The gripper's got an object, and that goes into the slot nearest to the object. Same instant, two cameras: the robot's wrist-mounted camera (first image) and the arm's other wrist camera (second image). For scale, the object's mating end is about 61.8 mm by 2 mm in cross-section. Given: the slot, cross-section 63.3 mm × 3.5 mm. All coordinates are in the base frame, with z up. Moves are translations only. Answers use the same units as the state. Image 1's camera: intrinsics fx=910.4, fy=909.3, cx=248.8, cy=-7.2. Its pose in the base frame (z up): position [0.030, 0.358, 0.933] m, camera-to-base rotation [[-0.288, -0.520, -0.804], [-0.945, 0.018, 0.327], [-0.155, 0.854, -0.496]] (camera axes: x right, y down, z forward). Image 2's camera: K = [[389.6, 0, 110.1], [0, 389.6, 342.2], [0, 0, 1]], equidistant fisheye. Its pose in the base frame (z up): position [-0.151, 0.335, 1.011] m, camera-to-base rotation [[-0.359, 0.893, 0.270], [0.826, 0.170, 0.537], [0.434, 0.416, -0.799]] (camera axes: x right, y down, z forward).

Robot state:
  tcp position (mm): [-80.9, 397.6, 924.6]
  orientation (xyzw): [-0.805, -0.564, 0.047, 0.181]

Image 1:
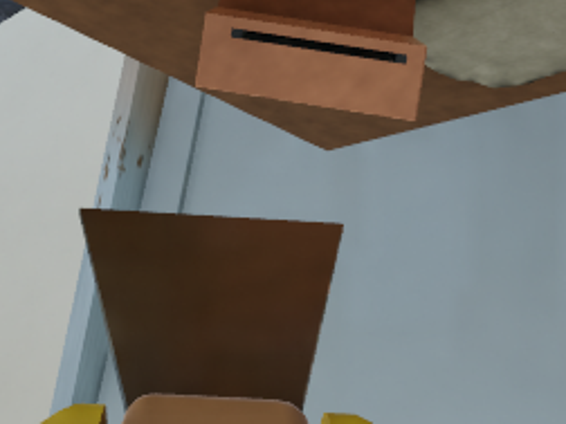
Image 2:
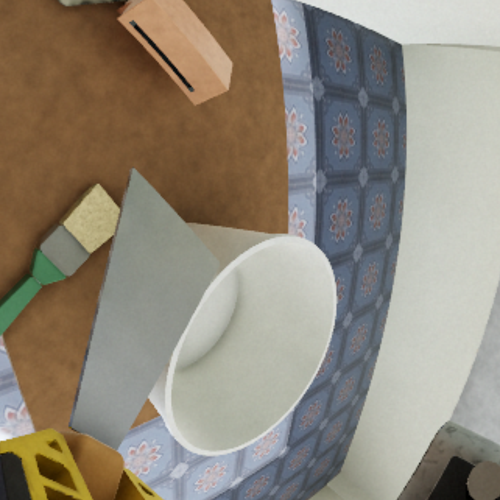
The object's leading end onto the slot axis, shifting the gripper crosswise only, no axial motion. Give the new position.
[-72.6, 370.9, 898.5]
